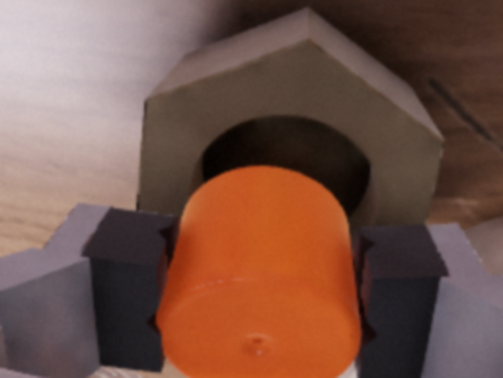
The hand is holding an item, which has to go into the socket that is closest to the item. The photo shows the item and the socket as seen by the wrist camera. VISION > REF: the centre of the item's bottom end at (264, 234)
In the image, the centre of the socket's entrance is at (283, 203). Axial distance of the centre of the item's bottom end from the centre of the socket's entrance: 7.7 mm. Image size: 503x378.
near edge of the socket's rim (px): (293, 115)
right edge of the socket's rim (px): (378, 211)
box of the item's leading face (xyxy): [181, 165, 348, 293]
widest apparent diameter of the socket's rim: 190 px
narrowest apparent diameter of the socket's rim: 165 px
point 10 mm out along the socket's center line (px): (281, 231)
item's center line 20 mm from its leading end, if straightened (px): (255, 306)
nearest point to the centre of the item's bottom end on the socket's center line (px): (281, 224)
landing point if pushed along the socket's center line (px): (267, 213)

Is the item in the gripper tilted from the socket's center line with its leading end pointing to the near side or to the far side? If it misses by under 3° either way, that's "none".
near side

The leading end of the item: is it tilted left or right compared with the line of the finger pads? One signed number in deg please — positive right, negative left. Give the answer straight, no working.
0

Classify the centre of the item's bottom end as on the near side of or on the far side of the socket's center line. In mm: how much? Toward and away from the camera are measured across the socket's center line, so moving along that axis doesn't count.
far side, 2.2 mm

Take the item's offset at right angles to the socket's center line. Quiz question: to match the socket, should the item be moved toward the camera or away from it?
Toward it

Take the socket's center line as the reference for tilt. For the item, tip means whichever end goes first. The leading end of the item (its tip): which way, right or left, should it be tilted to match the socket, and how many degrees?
Right, 2°
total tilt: 9°
